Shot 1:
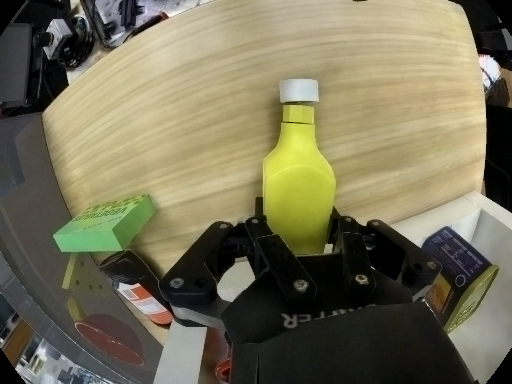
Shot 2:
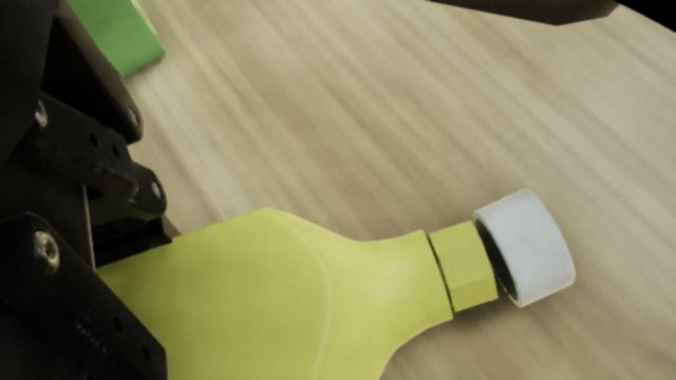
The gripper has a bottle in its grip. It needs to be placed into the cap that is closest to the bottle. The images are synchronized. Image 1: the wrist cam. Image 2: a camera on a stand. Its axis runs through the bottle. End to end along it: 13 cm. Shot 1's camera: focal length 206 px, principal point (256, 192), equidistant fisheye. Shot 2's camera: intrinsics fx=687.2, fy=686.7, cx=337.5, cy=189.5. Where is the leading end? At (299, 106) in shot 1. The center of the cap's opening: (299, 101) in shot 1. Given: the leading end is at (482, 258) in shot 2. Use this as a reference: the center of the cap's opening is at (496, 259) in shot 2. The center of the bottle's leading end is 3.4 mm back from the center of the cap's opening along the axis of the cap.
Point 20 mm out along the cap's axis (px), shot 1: (301, 129)
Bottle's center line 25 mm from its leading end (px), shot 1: (297, 141)
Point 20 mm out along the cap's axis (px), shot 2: (425, 292)
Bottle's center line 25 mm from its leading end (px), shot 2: (389, 290)
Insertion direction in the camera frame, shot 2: [0.90, -0.43, -0.01]
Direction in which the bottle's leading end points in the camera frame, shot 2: [0.95, -0.32, -0.02]
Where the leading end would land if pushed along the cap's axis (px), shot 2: (494, 253)
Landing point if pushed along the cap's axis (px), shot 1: (298, 101)
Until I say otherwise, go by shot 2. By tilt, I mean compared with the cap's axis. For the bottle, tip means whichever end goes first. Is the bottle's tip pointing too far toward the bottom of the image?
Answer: Yes
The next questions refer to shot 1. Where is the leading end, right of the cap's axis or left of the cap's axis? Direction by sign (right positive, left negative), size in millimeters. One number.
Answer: -0.6
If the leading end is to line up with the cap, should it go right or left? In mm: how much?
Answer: 0.6 mm right
